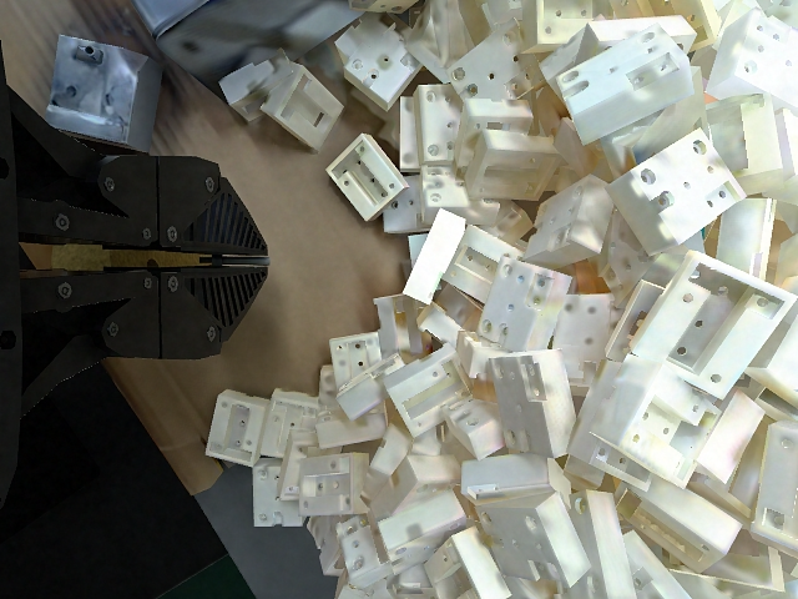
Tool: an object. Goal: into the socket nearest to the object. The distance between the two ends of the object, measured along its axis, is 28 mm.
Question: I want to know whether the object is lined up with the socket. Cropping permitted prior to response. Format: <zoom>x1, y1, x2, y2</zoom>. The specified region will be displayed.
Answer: <zoom>100, 180, 280, 360</zoom>
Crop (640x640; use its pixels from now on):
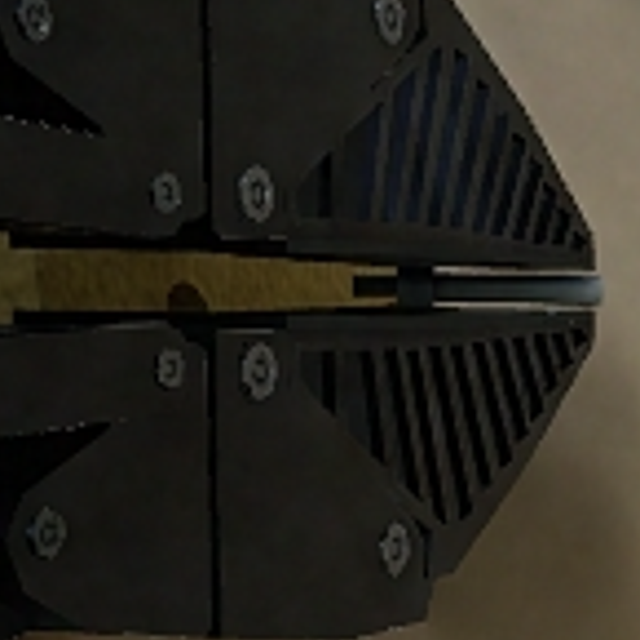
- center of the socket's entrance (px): (190, 317)
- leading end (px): (353, 285)
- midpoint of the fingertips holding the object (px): (482, 288)
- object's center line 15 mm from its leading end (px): (488, 289)
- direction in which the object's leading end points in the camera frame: [-0.96, -0.01, -0.29]
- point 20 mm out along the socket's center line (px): (351, 291)
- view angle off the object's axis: 84°
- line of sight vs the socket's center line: 61°
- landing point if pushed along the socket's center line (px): (172, 315)
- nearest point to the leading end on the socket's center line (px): (367, 288)
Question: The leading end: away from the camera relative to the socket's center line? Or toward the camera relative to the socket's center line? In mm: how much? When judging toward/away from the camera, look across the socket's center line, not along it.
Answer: toward, 3.6 mm
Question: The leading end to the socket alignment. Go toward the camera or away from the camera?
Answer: away
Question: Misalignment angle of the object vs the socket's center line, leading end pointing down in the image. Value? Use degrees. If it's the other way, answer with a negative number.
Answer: -12
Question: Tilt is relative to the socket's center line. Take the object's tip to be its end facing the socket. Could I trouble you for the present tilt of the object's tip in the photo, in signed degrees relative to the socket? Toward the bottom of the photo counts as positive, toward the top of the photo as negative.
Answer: -12°
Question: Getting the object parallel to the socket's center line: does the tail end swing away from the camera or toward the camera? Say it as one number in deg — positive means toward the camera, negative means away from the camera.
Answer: +19
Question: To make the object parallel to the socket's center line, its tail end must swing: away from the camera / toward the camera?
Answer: toward
